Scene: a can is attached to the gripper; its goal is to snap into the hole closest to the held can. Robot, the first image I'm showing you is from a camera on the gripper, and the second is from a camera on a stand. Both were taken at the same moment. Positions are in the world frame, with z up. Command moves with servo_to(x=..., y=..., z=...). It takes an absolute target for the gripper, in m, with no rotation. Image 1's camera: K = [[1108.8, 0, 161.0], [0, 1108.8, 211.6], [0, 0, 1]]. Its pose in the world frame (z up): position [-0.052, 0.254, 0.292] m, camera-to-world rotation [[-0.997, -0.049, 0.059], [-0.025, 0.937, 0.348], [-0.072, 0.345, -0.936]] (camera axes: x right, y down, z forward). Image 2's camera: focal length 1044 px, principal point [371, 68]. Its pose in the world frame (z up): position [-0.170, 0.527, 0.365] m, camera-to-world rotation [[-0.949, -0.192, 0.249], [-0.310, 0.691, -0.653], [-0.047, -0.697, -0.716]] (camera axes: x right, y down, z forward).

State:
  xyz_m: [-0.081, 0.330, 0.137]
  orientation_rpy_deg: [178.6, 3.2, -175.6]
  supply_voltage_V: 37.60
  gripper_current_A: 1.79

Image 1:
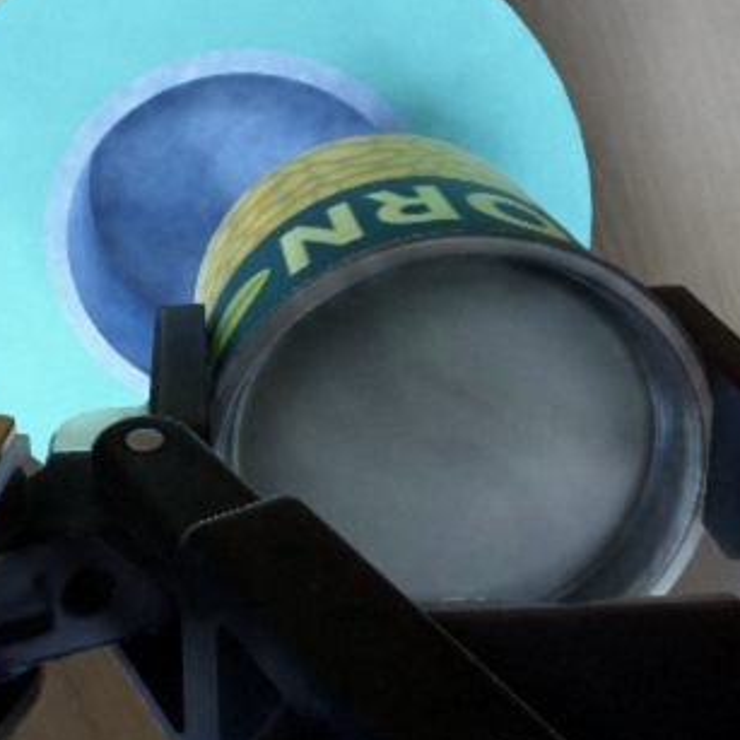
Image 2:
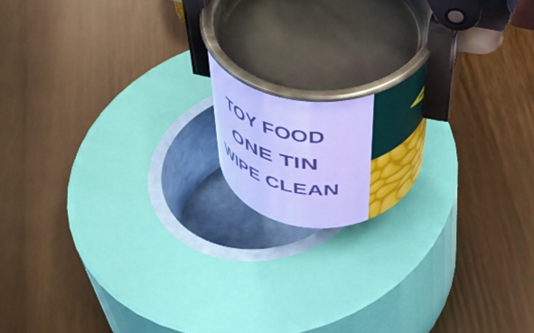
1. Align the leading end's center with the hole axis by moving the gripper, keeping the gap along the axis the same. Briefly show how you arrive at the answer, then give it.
Now at [-0.081, 0.330, 0.137]
Move by [0.024, -0.003, 0.000]
x: -0.081 + 0.024 = -0.057
y: 0.330 - 0.003 = 0.327
z: 0.137 + 0.000 = 0.137
Answer: servo_to(x=-0.057, y=0.327, z=0.137)
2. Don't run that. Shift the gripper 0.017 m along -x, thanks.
servo_to(x=-0.098, y=0.330, z=0.137)
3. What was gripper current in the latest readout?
1.79 A
